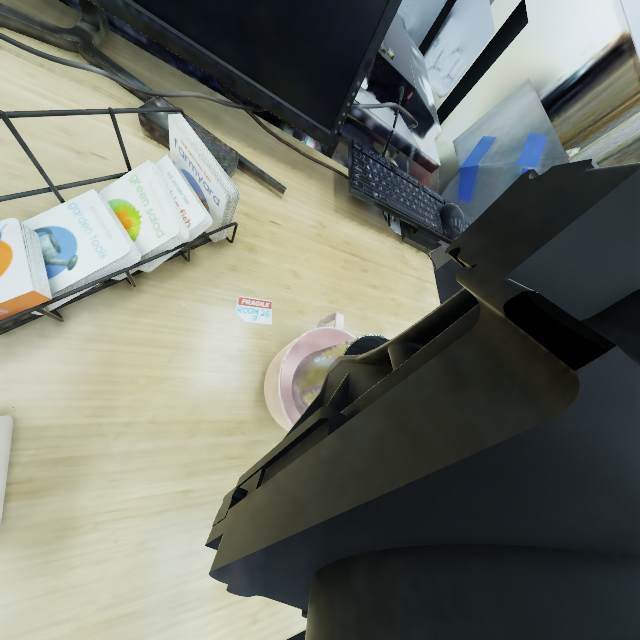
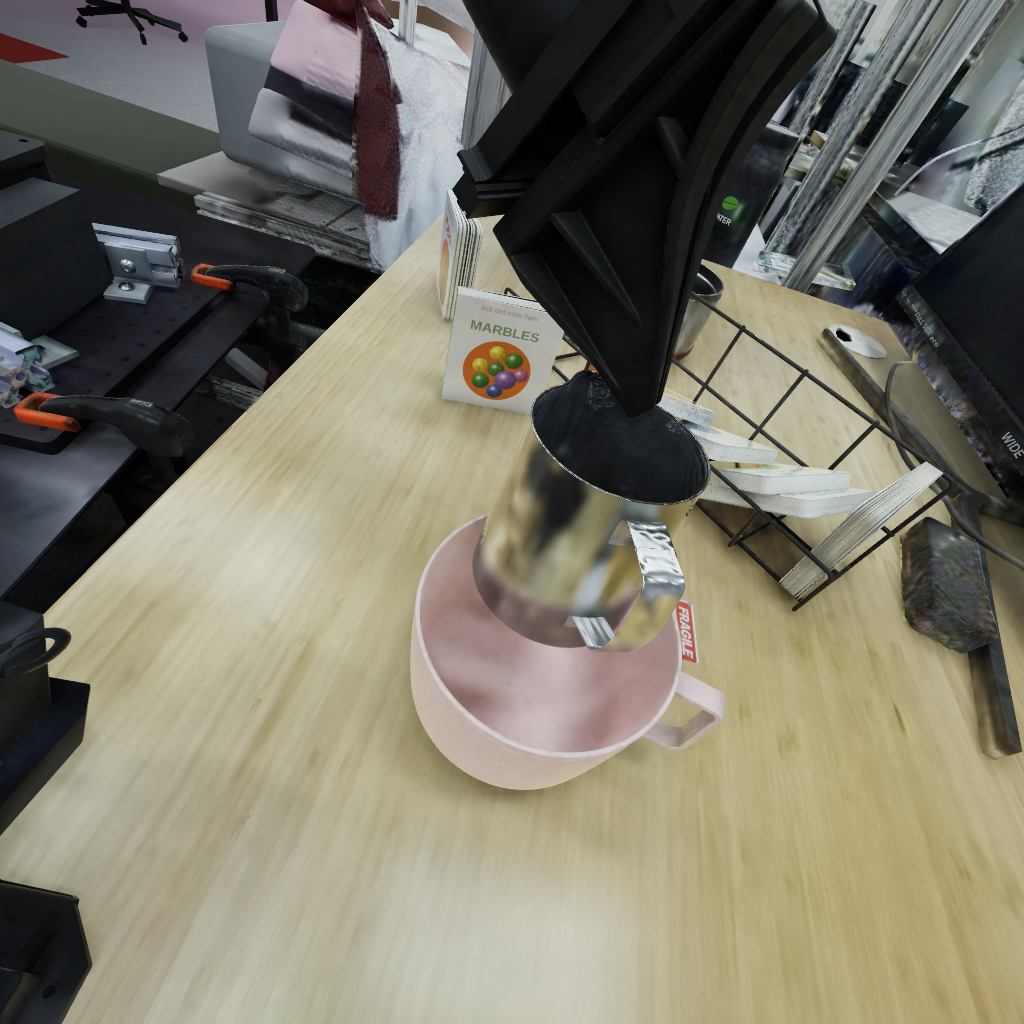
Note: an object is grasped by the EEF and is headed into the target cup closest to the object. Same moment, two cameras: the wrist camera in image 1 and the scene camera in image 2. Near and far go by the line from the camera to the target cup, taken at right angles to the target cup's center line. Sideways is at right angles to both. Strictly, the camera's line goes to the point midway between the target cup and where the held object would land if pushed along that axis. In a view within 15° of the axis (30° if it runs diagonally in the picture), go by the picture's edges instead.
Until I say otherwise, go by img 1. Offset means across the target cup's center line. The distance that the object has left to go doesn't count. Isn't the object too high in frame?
No
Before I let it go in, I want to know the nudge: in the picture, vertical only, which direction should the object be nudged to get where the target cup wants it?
Up
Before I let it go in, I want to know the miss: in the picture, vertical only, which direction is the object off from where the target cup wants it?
Down
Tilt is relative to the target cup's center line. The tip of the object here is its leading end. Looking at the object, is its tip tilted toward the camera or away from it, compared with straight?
away
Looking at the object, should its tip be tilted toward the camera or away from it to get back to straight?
toward
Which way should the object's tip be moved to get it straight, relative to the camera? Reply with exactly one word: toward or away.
toward
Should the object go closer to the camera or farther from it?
Farther
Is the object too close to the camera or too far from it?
Too close
